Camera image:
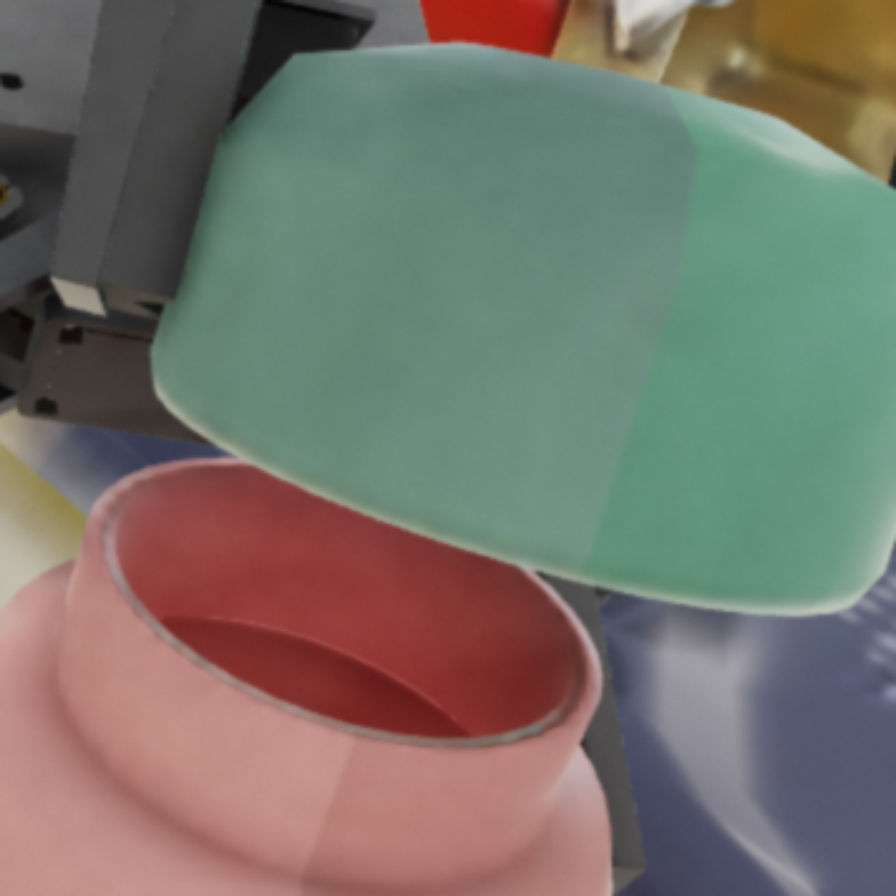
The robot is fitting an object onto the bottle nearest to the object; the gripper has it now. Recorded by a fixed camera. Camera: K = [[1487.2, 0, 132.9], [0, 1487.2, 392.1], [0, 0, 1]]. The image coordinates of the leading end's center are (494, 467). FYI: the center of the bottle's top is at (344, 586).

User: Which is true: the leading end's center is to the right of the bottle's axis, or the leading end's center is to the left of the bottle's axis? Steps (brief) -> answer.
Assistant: Leading end at (494, 467), bottle at (344, 586)
Gap along the axis ≈ 18.3 mm
Pushed straight on, it lands at (436, 611)
Its miss has a component of 95.0 px to the right
Scale that way ≈ 9.46 px/mm
Offset = 95.0 / 9.46 = 10.0 mm
Answer: Right
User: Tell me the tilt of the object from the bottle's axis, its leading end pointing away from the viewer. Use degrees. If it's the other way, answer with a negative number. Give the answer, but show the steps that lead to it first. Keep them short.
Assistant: If it were straight, the object would be seen about 66° from end-on
It's seen about 78° from end-on
Its back end leans 78 - 66 = 12° away from the viewer, so its leading end points toward the viewer
Answer: -12
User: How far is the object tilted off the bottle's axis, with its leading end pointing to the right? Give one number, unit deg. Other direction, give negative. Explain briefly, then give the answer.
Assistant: Leading end at (494, 467)
30 mm back along its center line: (583, 182)
If it were straight, that would be at (602, 196)
The difference has a component of 20.5 px to the left
At about 10.69 px/mm, that's 20.5 / 10.69 = 1.9 mm
Its back end leans asin(1.9 / 30) = 4° that way, so its leading end points to the right
Answer: 4
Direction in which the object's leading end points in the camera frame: [-0.24, 0.94, 0.22]
